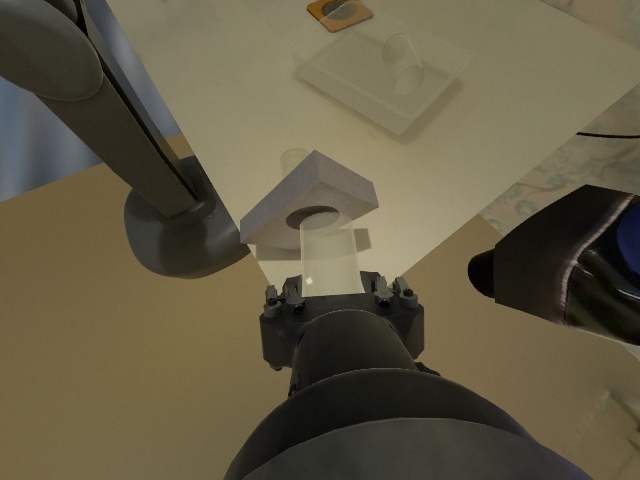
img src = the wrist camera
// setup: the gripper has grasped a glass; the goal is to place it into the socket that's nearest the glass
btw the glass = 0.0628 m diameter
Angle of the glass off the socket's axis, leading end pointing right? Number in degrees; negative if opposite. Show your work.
Leading end at x=326, y=225
50 mm back along its center line: x=329, y=266
If it were straight, that would be at x=333, y=266
The difference has a component of 3.3 px left
At about 0.9 px/mm, that's 3.3 / 0.9 = 3.7 mm
Its tail end leans asin(3.7 / 50) = 4° that way, so its leading end points right
=> 4
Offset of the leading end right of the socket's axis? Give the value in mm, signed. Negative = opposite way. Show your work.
Leading end at x=326, y=225, socket at x=313, y=219
Gap along the axis ≈ 12.2 mm
Pushed straight in, it lands at x=324, y=216
Its miss has a component of 12.0 px right
Scale that way ≈ 0.82 px/mm
Offset = 12.0 / 0.82 = 14.6 mm
=> 14.6
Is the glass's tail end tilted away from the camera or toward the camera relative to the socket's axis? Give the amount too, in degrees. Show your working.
If it were straight, the glass would be seen about 67° from end-on
It's seen about 63° from end-on
Its tail end leans 67 - 63 = 4° toward the camera, so its leading end points away from the camera
=> 4° toward
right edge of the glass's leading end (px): x=352, y=223
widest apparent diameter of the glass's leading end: 53 px
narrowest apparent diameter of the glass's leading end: 24 px
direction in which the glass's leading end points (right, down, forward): [-0.07, -0.92, 0.39]
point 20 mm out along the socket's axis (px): x=315, y=234
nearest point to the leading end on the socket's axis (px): x=314, y=228
